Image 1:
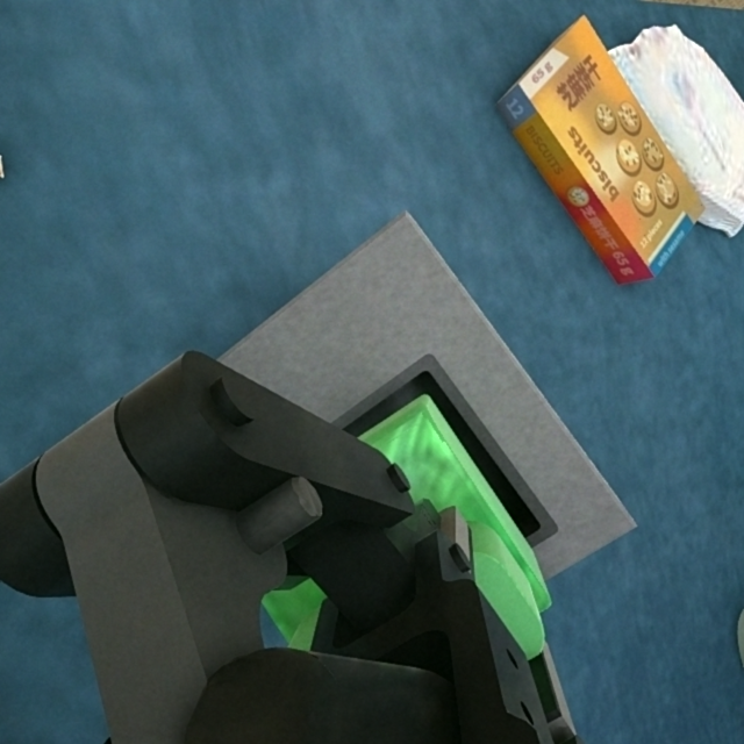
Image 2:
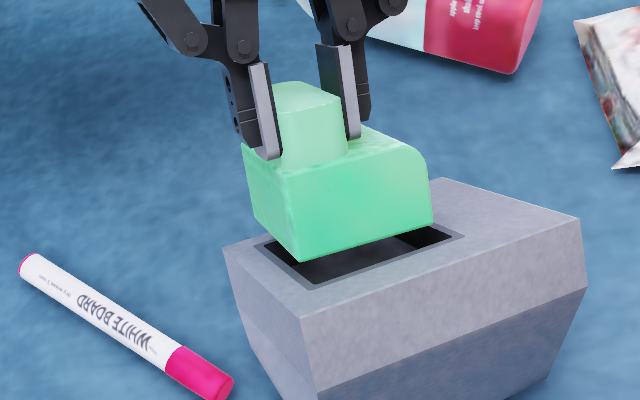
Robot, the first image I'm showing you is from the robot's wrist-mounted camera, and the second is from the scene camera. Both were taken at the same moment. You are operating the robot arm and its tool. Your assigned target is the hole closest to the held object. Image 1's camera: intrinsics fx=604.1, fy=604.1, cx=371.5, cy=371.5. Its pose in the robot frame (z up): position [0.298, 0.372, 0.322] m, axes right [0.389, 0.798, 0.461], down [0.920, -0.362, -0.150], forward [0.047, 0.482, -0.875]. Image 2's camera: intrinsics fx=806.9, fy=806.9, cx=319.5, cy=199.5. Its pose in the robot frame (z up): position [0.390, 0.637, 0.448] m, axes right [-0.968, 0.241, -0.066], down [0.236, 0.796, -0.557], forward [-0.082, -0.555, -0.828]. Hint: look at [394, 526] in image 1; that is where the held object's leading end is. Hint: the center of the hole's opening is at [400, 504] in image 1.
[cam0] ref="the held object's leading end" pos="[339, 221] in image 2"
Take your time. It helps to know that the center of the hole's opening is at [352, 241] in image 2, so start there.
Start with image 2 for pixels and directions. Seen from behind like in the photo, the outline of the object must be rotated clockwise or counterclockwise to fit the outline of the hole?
counterclockwise
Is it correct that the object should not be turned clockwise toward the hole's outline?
Yes
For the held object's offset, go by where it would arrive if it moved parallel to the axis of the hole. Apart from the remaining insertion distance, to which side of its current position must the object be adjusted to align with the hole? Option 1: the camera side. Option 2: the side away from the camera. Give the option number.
1
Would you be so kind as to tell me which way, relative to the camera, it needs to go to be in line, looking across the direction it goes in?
Toward the camera
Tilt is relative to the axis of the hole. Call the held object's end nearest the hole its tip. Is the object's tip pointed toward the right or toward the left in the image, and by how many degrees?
Toward the left, 3.0°
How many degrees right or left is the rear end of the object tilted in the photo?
3.0° right.
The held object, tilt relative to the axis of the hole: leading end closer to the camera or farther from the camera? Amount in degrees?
Farther, 3.5°
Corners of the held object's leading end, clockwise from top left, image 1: [261, 501], [426, 391], [535, 553], [363, 656]
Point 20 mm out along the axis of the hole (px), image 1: [392, 526]
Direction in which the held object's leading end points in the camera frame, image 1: [0.13, -0.06, 0.99]
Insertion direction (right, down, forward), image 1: [0.17, -0.12, 0.98]
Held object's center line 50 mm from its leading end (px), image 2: [321, 110]
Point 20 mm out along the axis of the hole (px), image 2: [343, 198]
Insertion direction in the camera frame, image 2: [0.21, 0.94, 0.27]
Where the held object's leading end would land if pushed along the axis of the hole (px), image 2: [343, 241]
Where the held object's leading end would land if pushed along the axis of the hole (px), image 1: [398, 515]
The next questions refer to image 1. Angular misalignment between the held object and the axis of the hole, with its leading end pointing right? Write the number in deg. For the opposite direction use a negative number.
-1.1
